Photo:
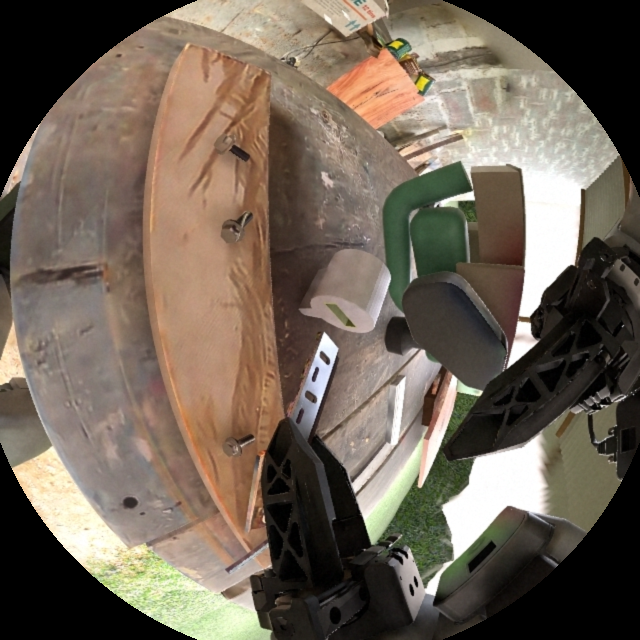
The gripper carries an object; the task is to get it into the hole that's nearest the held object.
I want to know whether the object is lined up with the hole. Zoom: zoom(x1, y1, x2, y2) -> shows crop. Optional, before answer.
zoom(220, 290, 410, 480)
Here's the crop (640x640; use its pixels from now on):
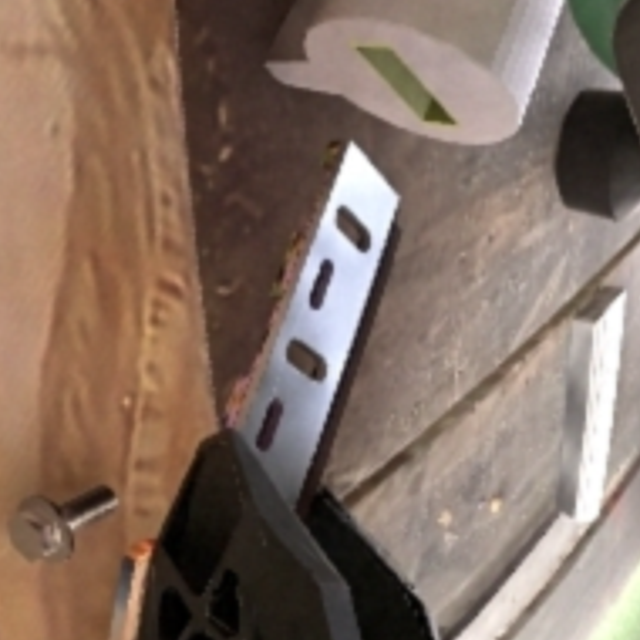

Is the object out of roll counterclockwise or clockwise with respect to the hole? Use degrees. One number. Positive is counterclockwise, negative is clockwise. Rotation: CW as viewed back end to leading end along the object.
0

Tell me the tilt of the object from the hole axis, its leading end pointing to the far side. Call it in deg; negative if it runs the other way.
12

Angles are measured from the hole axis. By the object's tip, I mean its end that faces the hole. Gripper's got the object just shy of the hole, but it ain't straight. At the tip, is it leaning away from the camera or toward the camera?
Away

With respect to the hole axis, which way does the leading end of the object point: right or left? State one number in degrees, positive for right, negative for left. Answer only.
-4

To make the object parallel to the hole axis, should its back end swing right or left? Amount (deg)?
left, 4 degrees
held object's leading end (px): (371, 176)
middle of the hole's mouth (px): (408, 87)
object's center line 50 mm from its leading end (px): (280, 431)
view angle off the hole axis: 67 degrees
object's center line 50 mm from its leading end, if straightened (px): (258, 425)
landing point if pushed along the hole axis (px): (410, 87)
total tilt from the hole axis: 13 degrees
